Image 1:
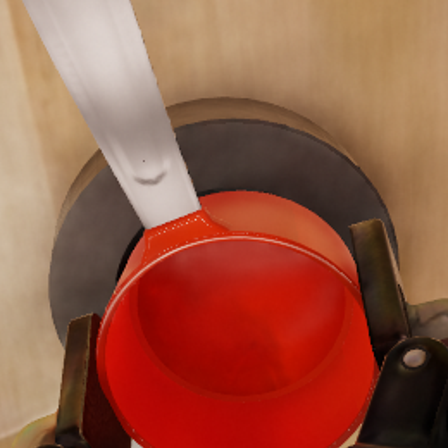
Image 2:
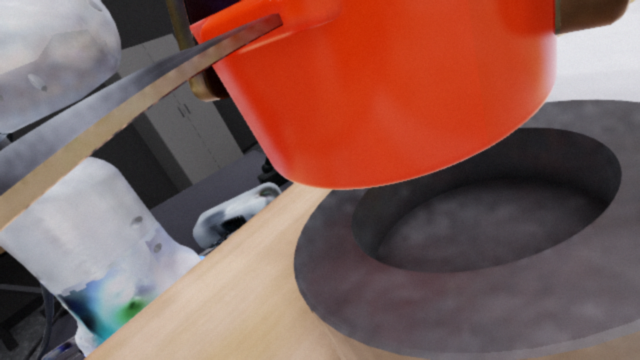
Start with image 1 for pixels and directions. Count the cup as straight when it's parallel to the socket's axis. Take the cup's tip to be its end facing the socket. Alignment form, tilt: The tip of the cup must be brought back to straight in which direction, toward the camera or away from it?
The tip must be brought back 5° toward the camera.

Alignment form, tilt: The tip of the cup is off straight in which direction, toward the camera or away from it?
The tip is off straight by 5° away from the camera.

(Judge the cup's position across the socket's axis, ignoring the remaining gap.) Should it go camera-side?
No.

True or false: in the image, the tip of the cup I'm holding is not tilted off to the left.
True

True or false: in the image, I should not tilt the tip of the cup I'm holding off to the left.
False

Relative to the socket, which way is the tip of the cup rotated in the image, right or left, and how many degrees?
Right, 8 degrees
